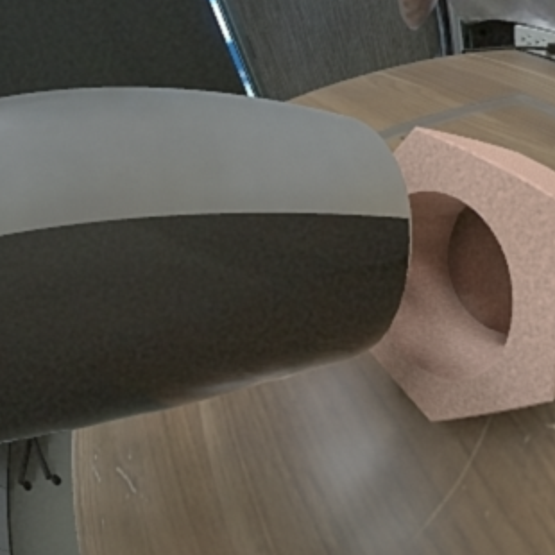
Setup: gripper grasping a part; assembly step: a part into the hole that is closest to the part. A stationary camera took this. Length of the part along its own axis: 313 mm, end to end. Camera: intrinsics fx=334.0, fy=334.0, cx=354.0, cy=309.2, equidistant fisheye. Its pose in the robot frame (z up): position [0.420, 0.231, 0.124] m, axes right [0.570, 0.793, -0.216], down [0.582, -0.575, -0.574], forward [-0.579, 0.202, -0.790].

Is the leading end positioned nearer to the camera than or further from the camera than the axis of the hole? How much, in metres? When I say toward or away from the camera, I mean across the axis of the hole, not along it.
Nearer, 0.0028 m
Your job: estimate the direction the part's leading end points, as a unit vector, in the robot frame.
[0.00, 0.82, -0.58]
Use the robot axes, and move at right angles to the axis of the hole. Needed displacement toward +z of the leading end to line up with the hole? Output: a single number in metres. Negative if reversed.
-0.0120
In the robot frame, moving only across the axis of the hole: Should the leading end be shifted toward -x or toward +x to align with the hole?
+x
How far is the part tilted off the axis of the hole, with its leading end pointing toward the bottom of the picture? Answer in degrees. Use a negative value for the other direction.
+5
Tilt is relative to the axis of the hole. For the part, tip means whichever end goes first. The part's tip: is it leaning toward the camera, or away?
away
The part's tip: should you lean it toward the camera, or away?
toward
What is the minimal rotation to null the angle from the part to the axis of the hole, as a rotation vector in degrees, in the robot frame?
[7, 0, 0]
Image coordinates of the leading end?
(325, 237)
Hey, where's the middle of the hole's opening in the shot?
(428, 288)
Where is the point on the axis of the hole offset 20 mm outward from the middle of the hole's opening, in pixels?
(365, 306)
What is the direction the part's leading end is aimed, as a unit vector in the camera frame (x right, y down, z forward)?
[0.77, -0.14, 0.62]
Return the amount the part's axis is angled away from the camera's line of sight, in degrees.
55°
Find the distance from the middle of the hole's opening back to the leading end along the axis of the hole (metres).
0.0278 m
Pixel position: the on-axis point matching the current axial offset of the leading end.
(334, 315)
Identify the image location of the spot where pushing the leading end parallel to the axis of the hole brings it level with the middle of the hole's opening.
(424, 225)
